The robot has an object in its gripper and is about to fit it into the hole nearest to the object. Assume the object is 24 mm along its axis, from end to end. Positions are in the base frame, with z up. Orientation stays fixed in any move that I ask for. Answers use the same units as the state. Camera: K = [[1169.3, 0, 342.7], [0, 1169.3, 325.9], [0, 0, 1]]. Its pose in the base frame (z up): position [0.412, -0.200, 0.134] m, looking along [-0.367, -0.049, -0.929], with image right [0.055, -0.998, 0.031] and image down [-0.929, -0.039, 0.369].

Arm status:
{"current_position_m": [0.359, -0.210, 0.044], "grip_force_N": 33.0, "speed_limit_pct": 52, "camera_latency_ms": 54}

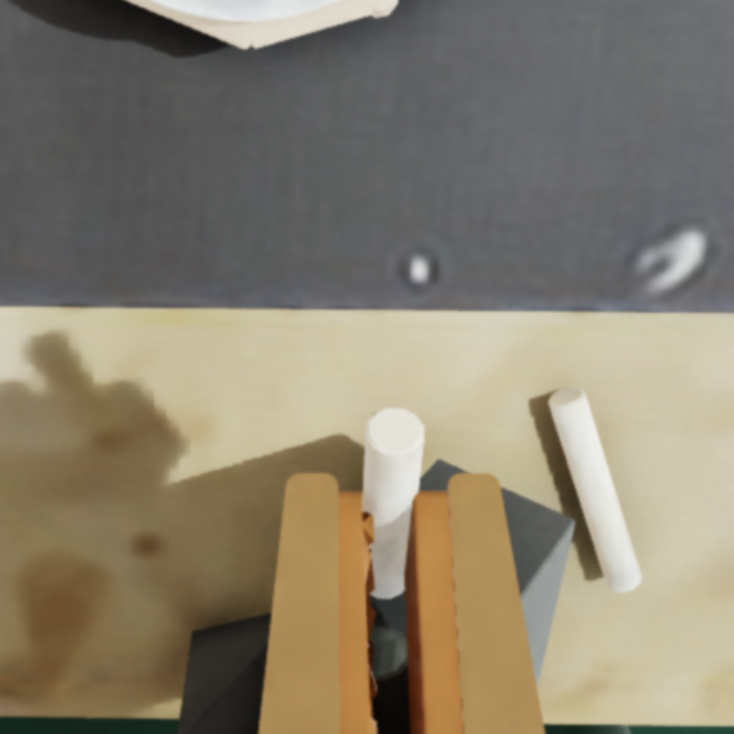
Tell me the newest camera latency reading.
54 ms
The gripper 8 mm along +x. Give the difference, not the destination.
[0.008, 0.000, 0.000]
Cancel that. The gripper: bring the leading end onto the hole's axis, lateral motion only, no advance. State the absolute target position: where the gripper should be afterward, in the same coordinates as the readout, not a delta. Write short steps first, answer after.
Now at [0.359, -0.210, 0.044]
Move by [-0.001, 0.001, 0.003]
x: 0.359 - 0.001 = 0.358
y: -0.210 + 0.001 = -0.209
z: 0.044 + 0.003 = 0.047
So: [0.358, -0.209, 0.047]
